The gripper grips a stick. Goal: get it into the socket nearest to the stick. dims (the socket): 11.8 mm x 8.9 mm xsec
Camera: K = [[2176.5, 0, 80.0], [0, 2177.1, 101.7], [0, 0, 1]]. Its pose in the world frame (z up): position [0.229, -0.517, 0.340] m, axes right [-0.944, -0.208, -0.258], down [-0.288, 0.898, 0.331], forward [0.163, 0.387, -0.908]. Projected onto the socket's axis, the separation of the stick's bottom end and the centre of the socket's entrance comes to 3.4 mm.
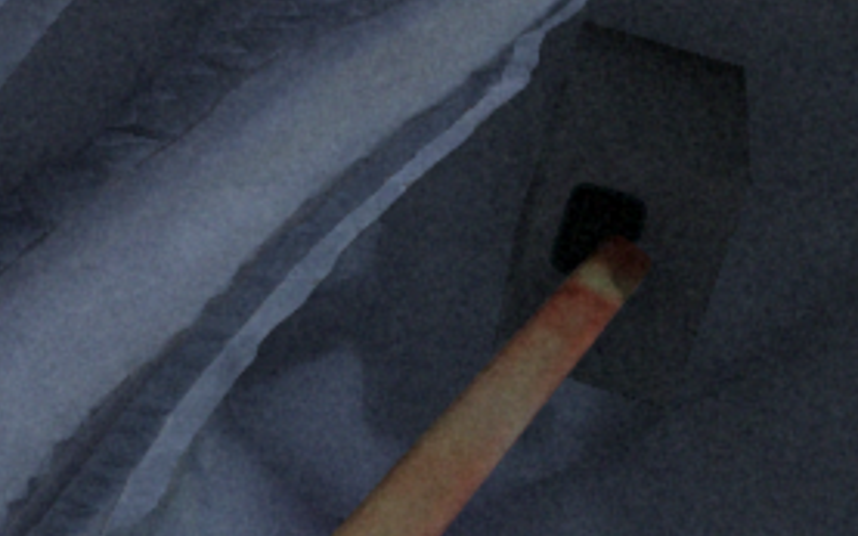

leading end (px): (623, 258)
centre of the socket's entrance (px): (597, 235)
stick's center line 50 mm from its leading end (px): (512, 390)
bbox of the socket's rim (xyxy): [550, 184, 646, 285]
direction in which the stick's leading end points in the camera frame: [0.45, -0.22, 0.86]
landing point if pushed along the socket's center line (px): (624, 247)

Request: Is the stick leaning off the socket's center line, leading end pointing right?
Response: yes

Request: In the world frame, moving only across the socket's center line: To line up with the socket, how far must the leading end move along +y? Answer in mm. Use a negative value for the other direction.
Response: -0.6

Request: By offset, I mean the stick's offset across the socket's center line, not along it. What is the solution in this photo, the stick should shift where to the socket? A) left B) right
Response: A

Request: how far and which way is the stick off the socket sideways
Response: 3.5 mm right

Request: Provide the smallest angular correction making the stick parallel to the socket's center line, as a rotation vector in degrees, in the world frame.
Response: [-2, -13, 0]

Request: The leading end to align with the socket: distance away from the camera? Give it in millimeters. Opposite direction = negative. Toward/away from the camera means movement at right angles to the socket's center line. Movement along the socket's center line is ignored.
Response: -1.4

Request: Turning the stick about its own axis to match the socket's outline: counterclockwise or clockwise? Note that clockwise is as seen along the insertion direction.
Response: counterclockwise

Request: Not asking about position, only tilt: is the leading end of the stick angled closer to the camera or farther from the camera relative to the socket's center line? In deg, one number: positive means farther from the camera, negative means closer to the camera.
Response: 5.2

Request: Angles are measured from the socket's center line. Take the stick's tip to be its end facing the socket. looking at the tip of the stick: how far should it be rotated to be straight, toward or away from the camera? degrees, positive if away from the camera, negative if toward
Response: -5.2°

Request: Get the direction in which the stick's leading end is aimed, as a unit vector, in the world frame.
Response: [-0.22, 0.04, -0.97]
